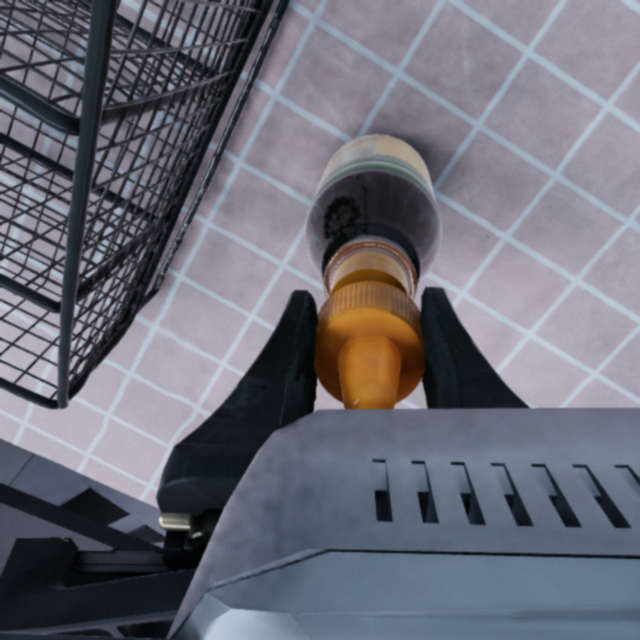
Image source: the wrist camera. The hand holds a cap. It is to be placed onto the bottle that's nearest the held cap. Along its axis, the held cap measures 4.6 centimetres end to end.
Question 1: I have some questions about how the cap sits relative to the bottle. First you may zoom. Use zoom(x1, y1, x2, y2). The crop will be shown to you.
zoom(230, 180, 530, 480)
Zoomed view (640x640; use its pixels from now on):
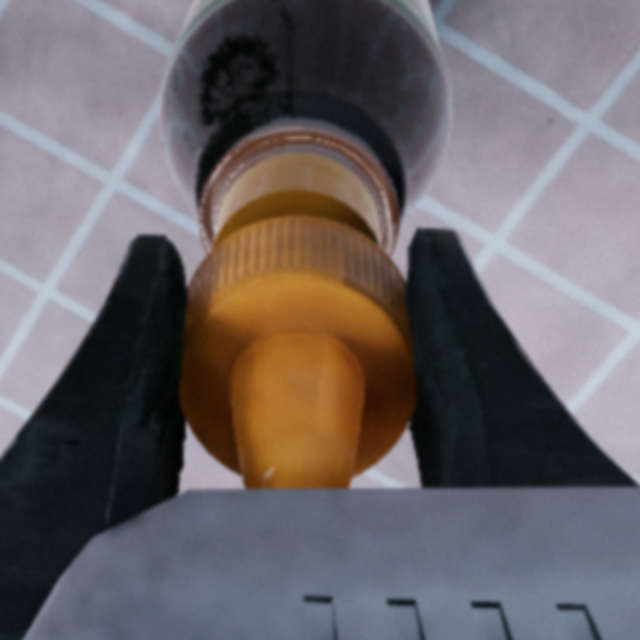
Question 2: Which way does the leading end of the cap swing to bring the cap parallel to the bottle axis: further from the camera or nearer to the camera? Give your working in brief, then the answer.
Leading end at (297, 324)
30 mm back along its center line: (295, 426)
If it were straight, that would be at (290, 442)
The difference has a component of 16.2 px nearer to the camera
At about 7.36 px/mm, that's 16.2 / 7.36 = 2.2 mm
Its back end leans asin(2.2 / 30) = 4° that way, so its leading end points further from the camera
Answer: Nearer
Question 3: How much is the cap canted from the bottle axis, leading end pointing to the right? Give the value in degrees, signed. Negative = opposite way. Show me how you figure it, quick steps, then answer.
Leading end at (297, 324)
30 mm back along its center line: (295, 426)
If it were straight, that would be at (290, 442)
The difference has a component of 3.7 px to the right
At about 8.67 px/mm, that's 3.7 / 8.67 = 0.4 mm
Its back end leans asin(0.4 / 30) = 1° that way, so its leading end points to the left
Answer: -1
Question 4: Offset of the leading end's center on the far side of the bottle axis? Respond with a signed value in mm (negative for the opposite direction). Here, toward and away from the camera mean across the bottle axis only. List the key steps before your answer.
Leading end at (297, 324), bottle at (295, 271)
Gap along the axis ≈ 13.8 mm
Pushed straight on, it lands at (299, 281)
Its miss has a component of 9.4 px further from the camera
Scale that way ≈ 6.22 px/mm
Offset = 9.4 / 6.22 = 1.5 mm
Answer: 1.5
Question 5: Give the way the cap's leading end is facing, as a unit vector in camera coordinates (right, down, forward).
[0.08, -0.37, 0.92]
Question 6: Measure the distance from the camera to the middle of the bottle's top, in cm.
19.2 cm
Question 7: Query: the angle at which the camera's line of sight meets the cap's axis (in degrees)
23 degrees
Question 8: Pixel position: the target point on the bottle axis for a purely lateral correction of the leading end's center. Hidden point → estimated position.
(293, 314)
